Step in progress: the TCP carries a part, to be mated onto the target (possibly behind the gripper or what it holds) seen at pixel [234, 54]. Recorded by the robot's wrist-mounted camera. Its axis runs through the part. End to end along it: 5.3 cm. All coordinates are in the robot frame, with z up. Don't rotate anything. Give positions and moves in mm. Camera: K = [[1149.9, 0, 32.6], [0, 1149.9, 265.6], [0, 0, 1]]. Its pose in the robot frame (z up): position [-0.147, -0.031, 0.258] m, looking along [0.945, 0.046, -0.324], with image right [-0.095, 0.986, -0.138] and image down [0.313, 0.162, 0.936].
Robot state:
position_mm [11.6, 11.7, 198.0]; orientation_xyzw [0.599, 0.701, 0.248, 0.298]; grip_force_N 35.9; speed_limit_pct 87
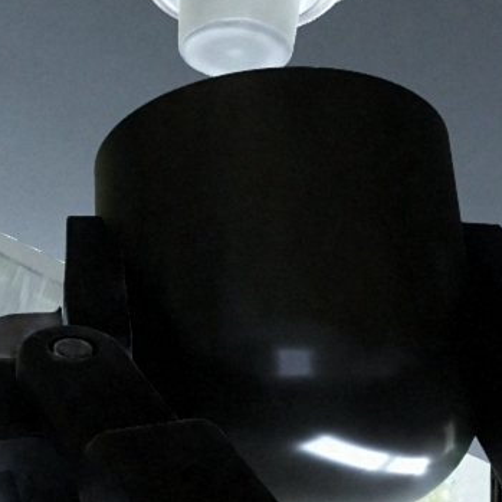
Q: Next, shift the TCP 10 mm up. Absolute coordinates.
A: [11.6, 11.7, 208.0]
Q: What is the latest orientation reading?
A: [0.599, 0.701, 0.248, 0.298]
